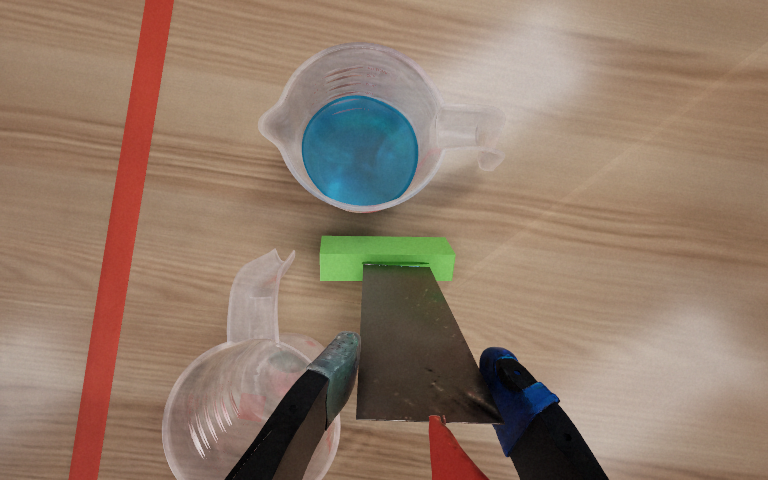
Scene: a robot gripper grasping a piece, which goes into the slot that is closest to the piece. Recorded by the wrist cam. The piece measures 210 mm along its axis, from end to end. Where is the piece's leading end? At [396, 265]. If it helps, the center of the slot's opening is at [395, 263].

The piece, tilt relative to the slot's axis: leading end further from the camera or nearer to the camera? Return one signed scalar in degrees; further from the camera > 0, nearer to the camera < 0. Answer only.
9.9
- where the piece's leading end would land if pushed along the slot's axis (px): [395, 263]
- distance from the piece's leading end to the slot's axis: 0 mm
